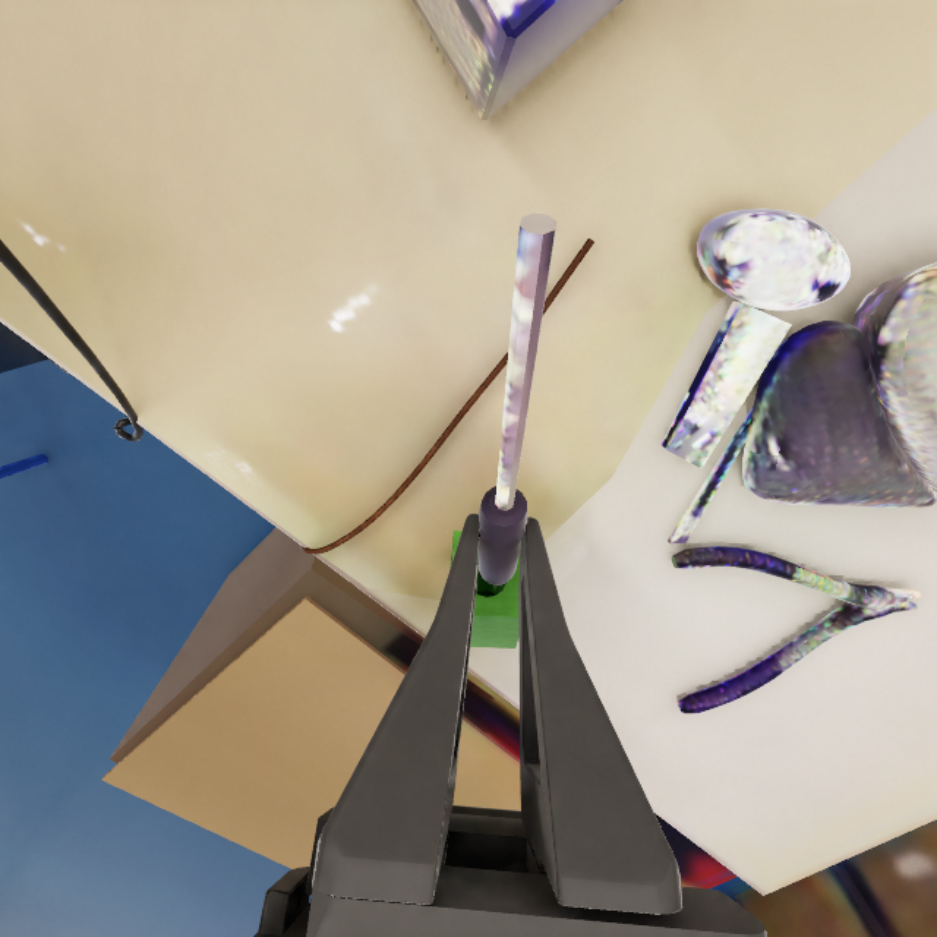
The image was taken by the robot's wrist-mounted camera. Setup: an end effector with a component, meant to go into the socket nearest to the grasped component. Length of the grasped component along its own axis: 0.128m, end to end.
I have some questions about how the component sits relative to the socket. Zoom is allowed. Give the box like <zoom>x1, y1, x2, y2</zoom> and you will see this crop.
<zoom>420, 470, 570, 620</zoom>
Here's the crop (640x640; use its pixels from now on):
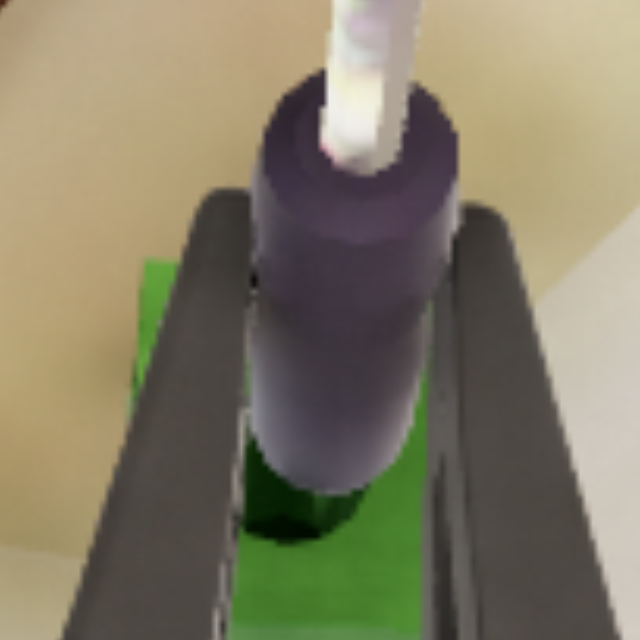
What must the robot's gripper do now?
Swing the component's tail end 5° away from the camera, pivoting on its leading end. Move the component 3 mm left. Then push it straight in.
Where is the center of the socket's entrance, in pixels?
(288, 461)
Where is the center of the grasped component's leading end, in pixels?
(327, 429)
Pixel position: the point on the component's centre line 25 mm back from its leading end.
(340, 317)
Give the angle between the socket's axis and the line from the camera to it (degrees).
23
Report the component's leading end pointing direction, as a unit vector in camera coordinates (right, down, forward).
[0.01, 0.51, 0.86]
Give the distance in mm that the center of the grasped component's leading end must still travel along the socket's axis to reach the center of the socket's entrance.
7 mm
